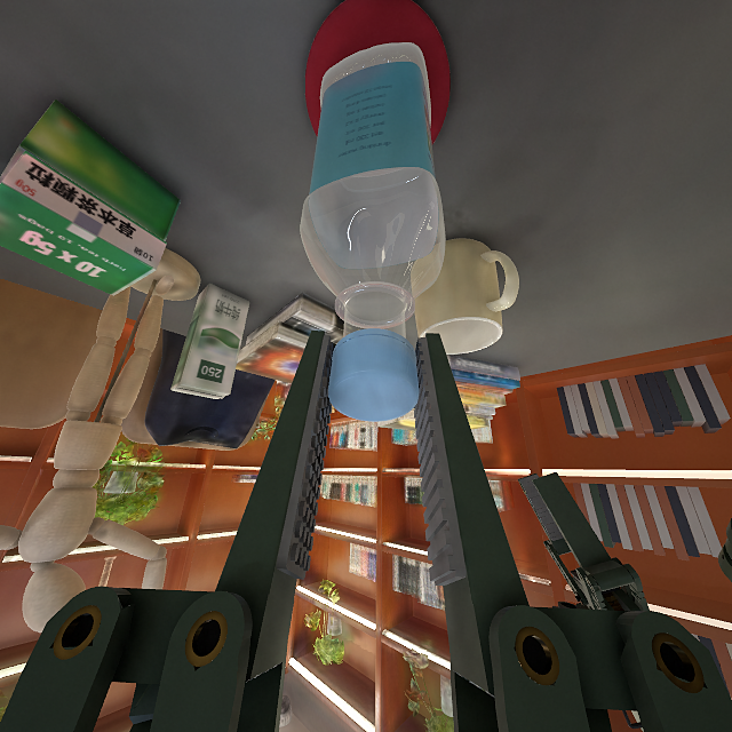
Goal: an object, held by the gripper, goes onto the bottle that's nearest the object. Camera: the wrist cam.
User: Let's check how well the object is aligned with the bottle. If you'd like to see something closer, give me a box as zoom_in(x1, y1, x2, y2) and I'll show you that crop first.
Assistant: zoom_in(280, 260, 470, 450)
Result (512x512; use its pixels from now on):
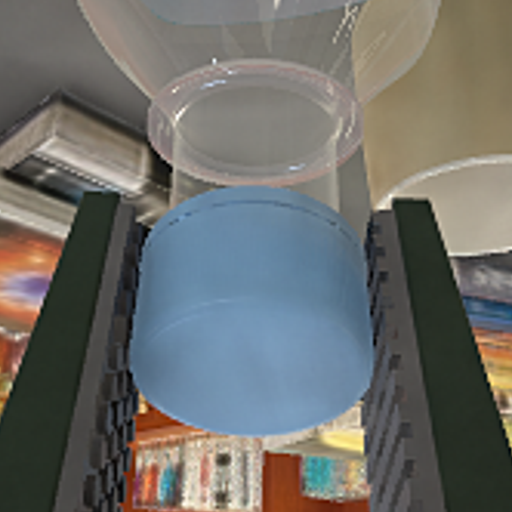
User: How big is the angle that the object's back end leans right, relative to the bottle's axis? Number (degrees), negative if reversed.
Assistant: 0
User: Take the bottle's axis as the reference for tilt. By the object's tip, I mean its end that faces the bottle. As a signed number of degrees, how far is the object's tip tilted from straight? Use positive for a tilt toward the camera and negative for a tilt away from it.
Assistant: -19°
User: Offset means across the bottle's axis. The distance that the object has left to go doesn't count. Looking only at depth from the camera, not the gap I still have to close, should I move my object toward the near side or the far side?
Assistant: Toward the far side.
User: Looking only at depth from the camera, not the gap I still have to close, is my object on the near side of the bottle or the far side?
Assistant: It's on the near side.
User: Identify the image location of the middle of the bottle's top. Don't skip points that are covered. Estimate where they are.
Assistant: (255, 136)
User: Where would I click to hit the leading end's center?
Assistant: (253, 268)
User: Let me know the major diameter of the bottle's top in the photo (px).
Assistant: 217 px
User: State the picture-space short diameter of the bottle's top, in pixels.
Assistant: 123 px
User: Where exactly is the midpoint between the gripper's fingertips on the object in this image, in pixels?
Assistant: (253, 271)
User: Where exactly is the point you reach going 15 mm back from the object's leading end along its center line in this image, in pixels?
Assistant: (251, 354)
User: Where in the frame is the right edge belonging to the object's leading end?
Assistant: (364, 269)
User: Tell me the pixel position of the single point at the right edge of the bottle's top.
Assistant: (364, 137)
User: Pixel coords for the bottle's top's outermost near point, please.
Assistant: (256, 65)
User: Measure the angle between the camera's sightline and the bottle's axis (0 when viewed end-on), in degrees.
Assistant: 57 degrees
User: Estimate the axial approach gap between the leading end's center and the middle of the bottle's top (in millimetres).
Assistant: 23.2 mm
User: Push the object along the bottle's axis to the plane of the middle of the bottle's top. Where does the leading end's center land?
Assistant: (254, 128)
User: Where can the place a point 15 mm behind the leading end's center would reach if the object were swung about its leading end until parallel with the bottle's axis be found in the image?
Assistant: (251, 371)
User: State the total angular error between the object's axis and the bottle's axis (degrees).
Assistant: 19 degrees
